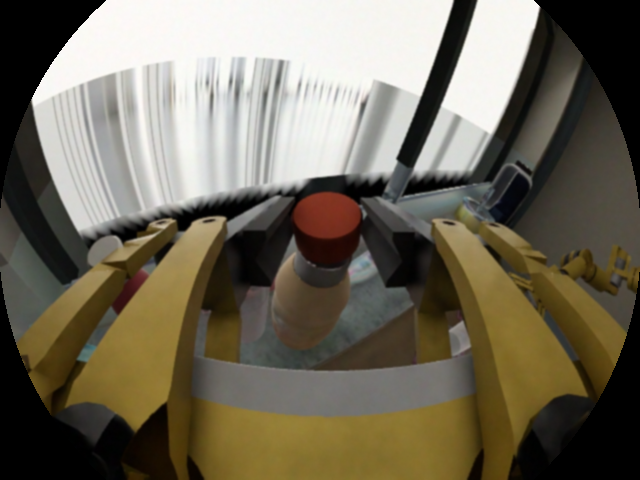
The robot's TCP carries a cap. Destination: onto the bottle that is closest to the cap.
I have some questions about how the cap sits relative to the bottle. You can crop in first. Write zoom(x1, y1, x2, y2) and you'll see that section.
zoom(270, 190, 370, 290)
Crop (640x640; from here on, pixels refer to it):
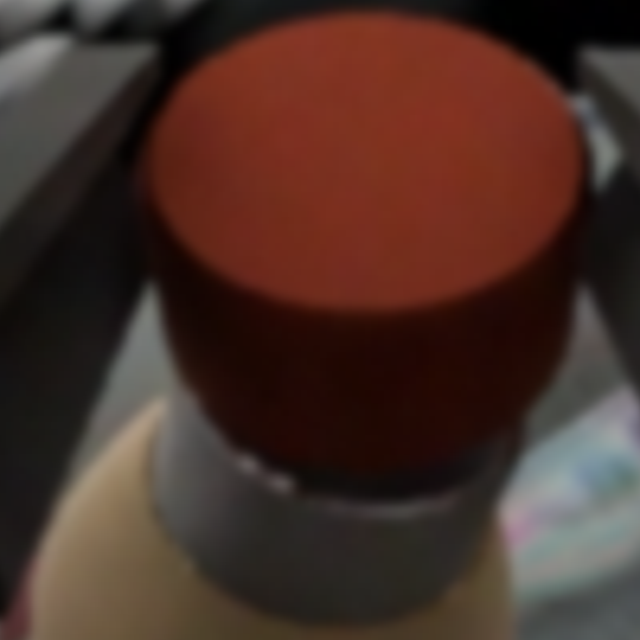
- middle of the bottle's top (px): [358, 373]
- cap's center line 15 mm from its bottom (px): [366, 187]
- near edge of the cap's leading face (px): [317, 467]
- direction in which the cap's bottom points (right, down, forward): [0.03, 0.64, 0.77]
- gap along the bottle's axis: 6 mm
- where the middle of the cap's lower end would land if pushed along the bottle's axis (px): [353, 343]
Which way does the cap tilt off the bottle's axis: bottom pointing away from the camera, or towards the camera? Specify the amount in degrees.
8° away
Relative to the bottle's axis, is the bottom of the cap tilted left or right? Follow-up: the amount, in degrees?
12° right
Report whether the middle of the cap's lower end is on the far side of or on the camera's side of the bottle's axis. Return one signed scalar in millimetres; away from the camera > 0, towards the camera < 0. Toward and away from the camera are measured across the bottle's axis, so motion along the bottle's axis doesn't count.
4
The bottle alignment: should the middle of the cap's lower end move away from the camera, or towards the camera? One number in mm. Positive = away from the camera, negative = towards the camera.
-4
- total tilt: 15°
